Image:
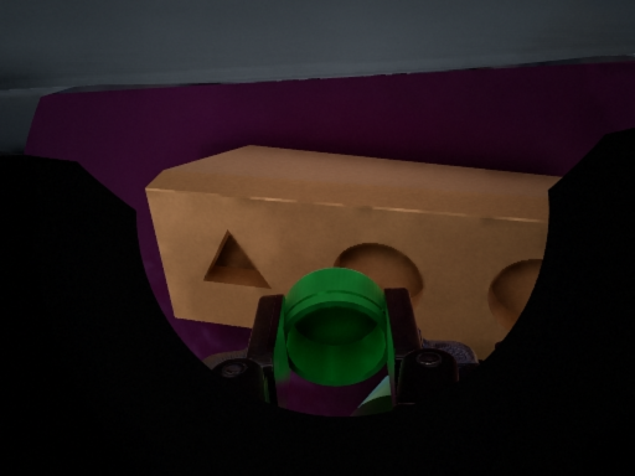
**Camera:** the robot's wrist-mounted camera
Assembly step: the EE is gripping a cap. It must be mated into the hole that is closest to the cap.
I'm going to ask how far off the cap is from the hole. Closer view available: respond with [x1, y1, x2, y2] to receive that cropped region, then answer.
[220, 110, 500, 390]
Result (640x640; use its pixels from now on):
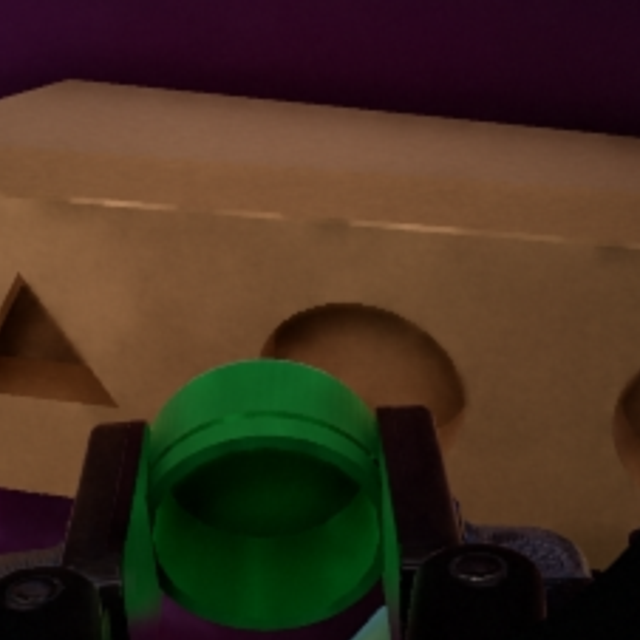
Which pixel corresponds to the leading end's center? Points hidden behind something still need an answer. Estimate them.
(264,447)
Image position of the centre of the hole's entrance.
(359,394)
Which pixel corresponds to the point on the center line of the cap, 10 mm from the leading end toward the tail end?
(265,500)
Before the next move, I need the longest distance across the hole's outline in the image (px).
216 px
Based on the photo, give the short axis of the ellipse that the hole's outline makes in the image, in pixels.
169 px
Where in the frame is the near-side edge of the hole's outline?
(394,313)
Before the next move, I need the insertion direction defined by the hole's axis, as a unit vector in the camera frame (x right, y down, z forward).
[0.29, -0.52, 0.80]
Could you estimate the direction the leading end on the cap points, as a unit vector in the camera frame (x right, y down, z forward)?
[0.01, -0.54, 0.84]
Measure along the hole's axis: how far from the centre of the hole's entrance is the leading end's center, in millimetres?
33 mm
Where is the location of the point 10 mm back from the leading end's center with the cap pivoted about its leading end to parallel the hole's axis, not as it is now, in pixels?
(241,498)
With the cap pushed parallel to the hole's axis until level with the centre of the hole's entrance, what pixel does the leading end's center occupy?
(329,304)
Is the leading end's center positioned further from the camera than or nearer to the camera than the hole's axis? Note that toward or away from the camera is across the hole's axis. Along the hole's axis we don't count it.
Nearer
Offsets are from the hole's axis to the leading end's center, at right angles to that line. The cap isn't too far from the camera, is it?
No, it isn't.
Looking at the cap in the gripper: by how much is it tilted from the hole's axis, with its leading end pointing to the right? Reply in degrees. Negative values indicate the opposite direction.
-16
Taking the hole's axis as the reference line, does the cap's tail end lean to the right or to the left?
Right
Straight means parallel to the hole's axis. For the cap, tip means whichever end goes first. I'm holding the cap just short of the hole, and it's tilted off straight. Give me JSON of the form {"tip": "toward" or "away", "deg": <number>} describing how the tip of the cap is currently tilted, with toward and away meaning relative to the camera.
{"tip": "away", "deg": 5}
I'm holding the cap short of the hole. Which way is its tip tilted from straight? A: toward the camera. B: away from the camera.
B
